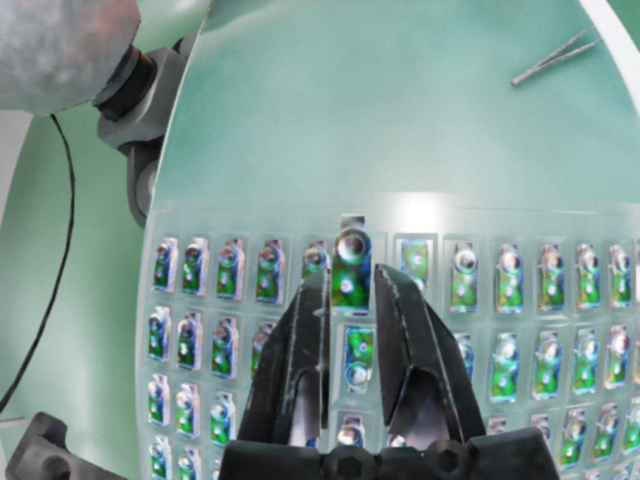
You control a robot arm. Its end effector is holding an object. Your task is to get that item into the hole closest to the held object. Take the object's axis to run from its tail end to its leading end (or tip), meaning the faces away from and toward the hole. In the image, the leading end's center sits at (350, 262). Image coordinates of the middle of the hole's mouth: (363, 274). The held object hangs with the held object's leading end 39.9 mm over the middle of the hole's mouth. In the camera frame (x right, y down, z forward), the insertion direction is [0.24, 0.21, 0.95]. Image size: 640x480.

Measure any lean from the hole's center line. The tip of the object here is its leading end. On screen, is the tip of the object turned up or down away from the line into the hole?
up
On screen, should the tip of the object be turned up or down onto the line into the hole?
down
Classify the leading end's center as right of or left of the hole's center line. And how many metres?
0.000 m
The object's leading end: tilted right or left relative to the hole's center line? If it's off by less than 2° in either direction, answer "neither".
Left
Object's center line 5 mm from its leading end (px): (351, 265)
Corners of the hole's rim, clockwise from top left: (343, 231), (388, 232), (384, 319), (338, 316)
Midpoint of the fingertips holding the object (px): (351, 270)
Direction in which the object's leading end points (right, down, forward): [0.04, -0.11, 0.99]
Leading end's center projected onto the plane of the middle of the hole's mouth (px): (363, 274)
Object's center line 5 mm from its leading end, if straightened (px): (348, 260)
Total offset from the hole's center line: 0.000 m
